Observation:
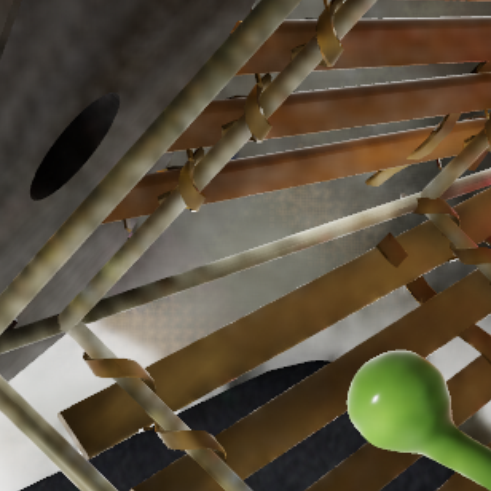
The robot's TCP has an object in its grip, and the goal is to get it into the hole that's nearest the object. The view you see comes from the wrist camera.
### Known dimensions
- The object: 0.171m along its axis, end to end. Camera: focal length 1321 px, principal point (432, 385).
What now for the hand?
Tilt the object's back end 2.7 degrees towards the camera, pivoting on its leading end. Move the object 3.0 mm down in the image and 4.6 mm away from the camera. Then slide it straight in.
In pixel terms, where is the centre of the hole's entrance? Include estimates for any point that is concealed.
(75, 147)
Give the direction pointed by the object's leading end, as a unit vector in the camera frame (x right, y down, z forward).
[-0.73, -0.67, -0.09]
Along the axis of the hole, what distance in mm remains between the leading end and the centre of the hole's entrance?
54.5 mm
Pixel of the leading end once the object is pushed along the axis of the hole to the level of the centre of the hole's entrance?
(82, 126)
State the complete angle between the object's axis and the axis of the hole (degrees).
3.2 degrees
